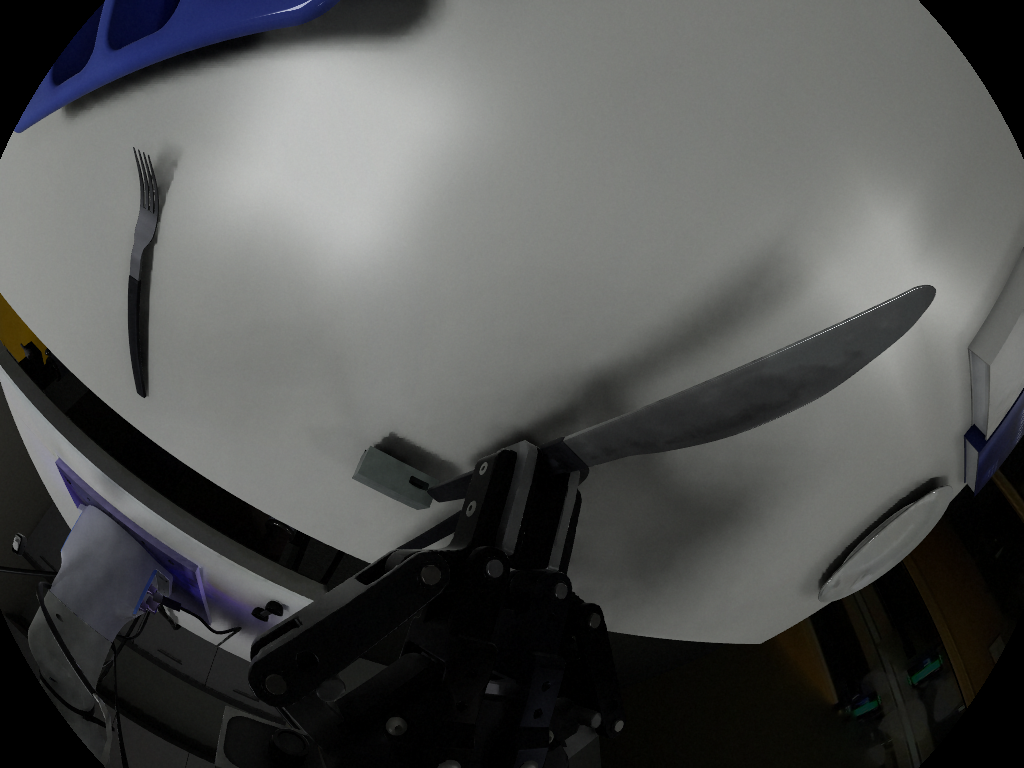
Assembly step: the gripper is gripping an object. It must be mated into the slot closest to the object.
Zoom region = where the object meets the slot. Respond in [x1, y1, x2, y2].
[380, 440, 480, 540]
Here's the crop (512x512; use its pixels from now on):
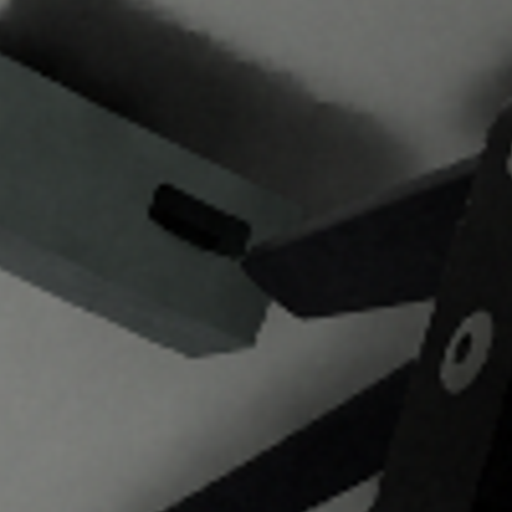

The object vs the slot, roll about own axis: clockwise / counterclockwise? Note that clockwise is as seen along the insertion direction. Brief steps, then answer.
Across its leading end, its midline runs from (240, 256) to (306, 313)
Matched to the slot, that would run from (235, 266) to (311, 303)
So it's rolled about 15° clockwise
Answer: clockwise

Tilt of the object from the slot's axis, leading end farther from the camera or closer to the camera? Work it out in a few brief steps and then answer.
If it were straight, the object would be seen about 19° from end-on
It's seen about 24° from end-on
Its rear end leans 24 - 19 = 5° farther from the camera, so its leading end points closer to the camera
Answer: closer

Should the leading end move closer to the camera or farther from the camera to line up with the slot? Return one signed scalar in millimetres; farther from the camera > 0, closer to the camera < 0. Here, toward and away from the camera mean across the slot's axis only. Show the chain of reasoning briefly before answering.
Leading end at (273, 285), slot at (199, 223)
Gap along the axis ≈ 9.2 mm
Pushed straight in, it lands at (247, 292)
Its miss has a component of 23.7 px farther from the camera
Scale that way ≈ 8.42 px/mm
Offset = 23.7 / 8.42 = 2.8 mm
Answer: -2.8

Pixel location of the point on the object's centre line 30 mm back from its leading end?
(399, 251)

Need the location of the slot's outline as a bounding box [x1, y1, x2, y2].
[149, 183, 250, 259]

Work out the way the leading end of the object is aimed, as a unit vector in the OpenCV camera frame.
[-0.57, 0.35, 0.75]

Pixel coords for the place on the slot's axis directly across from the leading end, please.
(223, 214)

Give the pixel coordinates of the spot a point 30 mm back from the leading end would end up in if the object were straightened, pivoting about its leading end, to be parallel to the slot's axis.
(375, 258)
